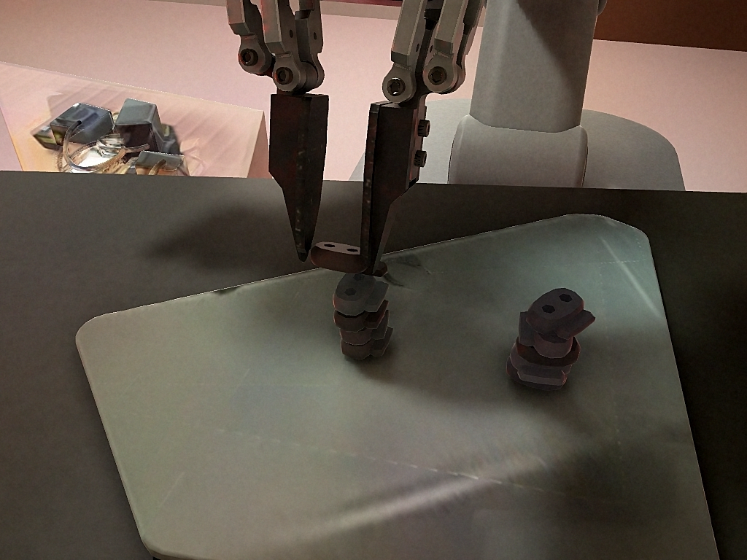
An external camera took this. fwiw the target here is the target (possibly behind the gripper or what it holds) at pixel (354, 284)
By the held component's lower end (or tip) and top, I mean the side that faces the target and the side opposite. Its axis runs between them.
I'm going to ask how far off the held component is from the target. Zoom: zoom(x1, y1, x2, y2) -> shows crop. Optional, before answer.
zoom(250, 220, 390, 360)
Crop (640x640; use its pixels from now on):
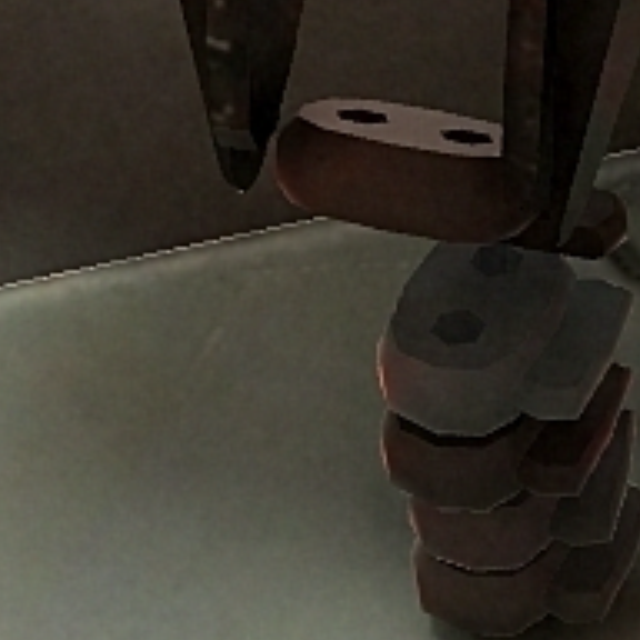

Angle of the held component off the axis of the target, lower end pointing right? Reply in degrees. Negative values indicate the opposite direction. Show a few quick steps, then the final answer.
Lower end at [405, 211]
10 mm back along its center line: [417, 93]
If it were straight, that would be at [399, 113]
The difference has a component of 18.9 px right
At about 12.57 px/mm, that's 18.9 / 12.57 = 1.5 mm
Its top leans asin(1.5 / 10) = 9° that way, so its lower end points left
=> -9

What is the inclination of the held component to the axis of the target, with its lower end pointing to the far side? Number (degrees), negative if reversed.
-22

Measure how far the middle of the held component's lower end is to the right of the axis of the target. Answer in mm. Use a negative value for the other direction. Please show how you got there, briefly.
Lower end at [405, 211], target at [477, 293]
Gap along the axis ≈ 6.0 mm
Pushed straight on, it lands at [409, 268]
Its miss has a component of 67.1 px left
Scale that way ≈ 12.17 px/mm
Offset = 67.1 / 12.17 = 5.5 mm
=> -5.5

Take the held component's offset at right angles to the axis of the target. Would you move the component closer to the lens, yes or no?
Yes

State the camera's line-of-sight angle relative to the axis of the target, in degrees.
50°
